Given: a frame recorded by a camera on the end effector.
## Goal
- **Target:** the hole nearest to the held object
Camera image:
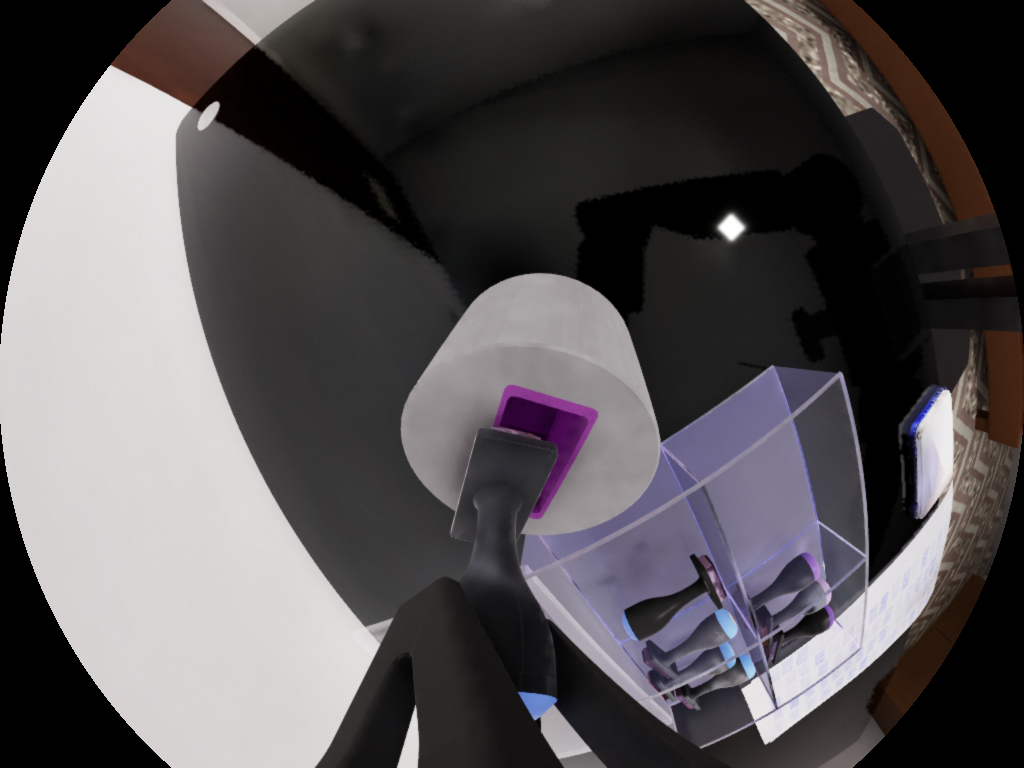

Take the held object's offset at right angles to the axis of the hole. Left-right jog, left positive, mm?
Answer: -6.2 mm
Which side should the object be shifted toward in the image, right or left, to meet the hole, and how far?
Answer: Right, 6.2 mm
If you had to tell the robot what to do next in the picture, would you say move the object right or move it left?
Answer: I'd say move it right.
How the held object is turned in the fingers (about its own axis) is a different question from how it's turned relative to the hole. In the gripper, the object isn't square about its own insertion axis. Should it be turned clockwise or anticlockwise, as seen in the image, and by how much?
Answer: clockwise, 30°
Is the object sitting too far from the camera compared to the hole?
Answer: Yes
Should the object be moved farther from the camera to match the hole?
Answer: No
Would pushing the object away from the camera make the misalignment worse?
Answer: Yes
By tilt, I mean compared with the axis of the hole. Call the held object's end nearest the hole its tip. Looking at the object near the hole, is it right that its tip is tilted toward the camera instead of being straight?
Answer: No
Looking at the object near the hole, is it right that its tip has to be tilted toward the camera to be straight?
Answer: Yes
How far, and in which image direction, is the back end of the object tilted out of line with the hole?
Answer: 7° to the right
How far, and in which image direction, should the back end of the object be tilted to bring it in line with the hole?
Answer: 7° to the left
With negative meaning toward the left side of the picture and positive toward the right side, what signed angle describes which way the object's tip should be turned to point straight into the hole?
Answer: +7°
